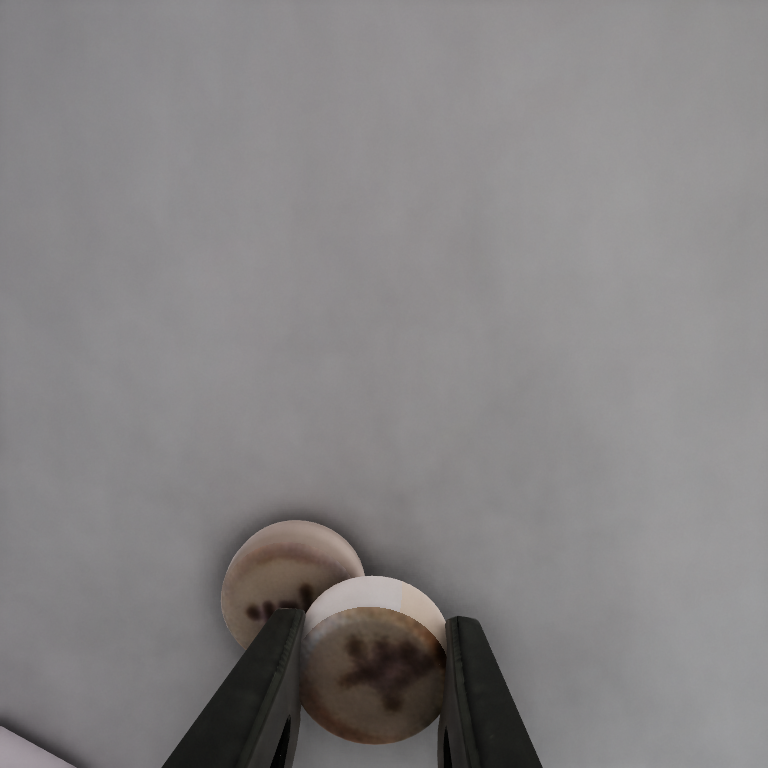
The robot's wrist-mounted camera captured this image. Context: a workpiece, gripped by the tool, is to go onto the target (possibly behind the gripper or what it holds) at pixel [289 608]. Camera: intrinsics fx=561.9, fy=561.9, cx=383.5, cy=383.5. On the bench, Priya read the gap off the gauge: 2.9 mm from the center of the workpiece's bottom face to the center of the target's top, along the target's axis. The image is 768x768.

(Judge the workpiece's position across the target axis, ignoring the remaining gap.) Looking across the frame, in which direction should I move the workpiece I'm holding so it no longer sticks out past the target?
To the left.

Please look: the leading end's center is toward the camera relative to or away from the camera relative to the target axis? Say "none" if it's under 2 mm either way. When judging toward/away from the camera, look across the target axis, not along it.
none

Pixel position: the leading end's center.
[375, 639]

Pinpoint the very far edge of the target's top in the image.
[278, 670]

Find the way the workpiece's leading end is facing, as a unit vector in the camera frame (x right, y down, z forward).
[0.04, -0.20, 0.98]

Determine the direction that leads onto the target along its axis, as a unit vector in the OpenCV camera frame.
[0.04, -0.19, 0.98]

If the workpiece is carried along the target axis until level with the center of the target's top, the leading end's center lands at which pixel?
[375, 629]

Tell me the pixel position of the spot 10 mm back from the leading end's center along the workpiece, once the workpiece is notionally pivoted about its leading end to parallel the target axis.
[371, 679]
